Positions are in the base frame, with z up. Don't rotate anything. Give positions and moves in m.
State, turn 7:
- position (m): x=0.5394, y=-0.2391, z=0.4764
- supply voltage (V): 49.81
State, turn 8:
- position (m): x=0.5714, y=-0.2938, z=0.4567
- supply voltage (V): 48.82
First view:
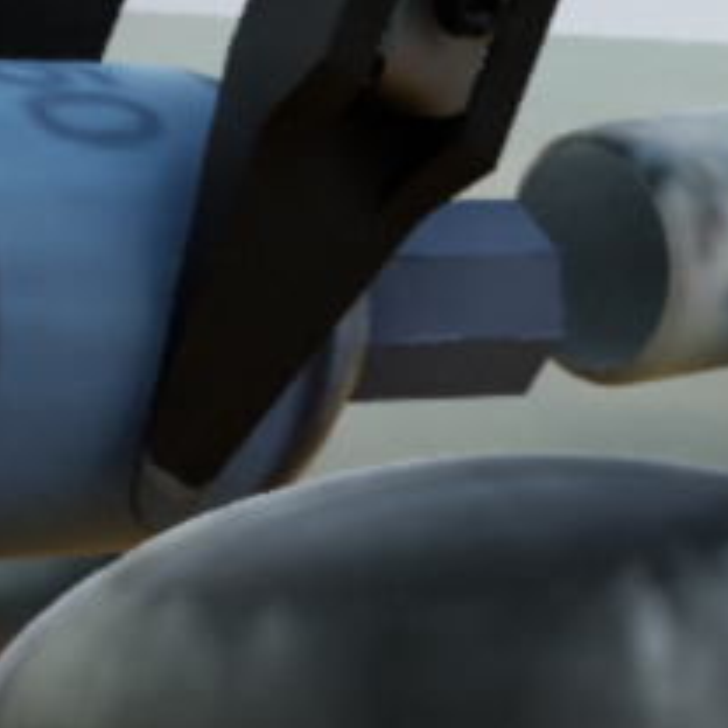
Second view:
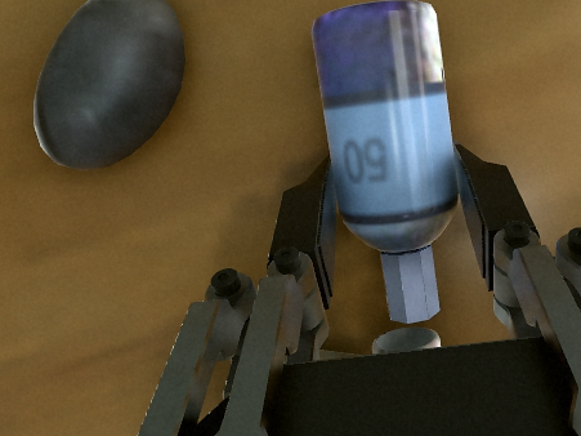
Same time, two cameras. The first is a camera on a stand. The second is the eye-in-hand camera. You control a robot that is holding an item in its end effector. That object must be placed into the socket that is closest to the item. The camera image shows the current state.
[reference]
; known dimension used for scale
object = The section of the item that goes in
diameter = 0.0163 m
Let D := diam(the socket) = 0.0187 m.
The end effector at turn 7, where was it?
x=0.5394, y=-0.2391, z=0.4764
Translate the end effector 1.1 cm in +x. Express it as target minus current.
x=0.0110, y=0.0000, z=0.0000
